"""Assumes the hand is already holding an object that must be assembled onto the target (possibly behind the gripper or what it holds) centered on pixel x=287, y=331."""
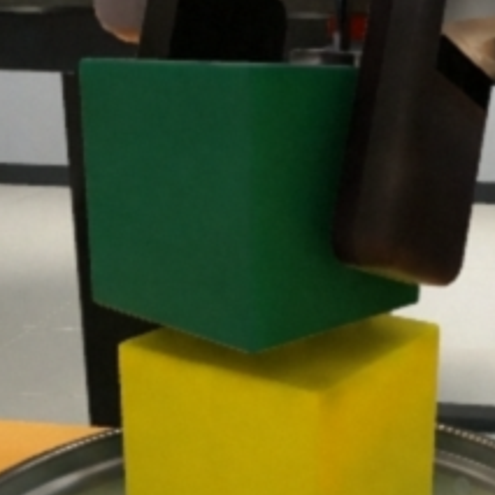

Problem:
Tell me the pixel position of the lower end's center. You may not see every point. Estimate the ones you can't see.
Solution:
[259, 303]

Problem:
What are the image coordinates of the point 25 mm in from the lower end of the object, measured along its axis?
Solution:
[257, 99]

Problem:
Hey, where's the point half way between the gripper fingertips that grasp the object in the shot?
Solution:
[290, 261]

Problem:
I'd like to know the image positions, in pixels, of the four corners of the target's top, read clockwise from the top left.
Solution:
[113, 342], [264, 288], [443, 322], [319, 393]

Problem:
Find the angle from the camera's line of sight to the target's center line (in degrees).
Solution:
72 deg

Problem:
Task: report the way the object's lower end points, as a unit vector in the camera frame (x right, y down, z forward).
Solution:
[-0.03, 0.96, 0.26]

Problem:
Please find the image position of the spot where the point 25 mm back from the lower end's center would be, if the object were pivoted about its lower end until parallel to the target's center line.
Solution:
[257, 100]

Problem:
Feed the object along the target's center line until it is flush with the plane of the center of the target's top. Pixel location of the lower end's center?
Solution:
[259, 327]

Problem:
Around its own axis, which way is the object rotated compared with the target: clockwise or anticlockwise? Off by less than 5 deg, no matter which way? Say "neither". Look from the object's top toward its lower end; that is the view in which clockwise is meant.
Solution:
clockwise

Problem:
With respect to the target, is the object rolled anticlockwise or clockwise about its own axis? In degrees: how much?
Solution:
clockwise, 10 deg

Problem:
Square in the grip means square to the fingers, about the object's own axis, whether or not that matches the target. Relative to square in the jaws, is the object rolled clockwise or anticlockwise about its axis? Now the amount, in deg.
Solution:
clockwise, 11 deg
